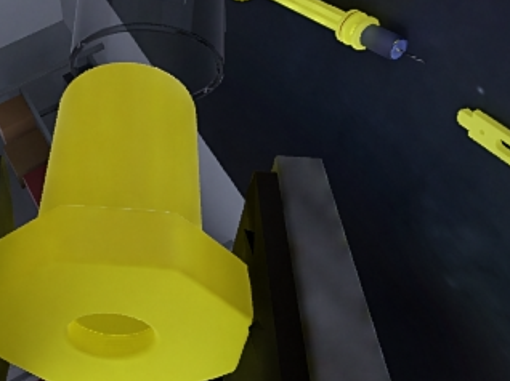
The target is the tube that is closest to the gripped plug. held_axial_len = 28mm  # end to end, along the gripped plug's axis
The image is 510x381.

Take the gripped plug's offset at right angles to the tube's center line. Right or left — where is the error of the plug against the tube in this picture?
Left
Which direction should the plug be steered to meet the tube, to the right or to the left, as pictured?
It should be steered to the right.
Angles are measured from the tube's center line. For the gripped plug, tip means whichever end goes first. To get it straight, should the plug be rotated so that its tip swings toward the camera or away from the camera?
Toward the camera
